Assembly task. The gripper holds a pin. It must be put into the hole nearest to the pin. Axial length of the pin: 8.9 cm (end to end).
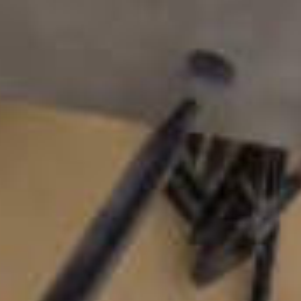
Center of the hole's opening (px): (206,71)
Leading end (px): (192,101)
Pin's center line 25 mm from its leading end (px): (80,280)
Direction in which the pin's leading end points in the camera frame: [0.48, -0.67, 0.57]
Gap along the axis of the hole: 0.0013 m
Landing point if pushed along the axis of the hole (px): (195,93)

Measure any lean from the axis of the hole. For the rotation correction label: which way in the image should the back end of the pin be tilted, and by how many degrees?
Right, 14°

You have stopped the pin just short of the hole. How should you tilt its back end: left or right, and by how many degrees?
Right, 14°

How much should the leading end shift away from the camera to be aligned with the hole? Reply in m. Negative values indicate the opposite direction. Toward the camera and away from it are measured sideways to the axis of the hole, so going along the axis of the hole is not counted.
-0.0043

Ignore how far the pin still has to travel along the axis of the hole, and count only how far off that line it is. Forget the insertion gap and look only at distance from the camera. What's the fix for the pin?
Move it toward the camera.

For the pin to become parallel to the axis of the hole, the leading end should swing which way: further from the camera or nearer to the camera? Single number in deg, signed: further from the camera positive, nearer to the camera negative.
+9

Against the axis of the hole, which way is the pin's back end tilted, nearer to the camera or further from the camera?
Further
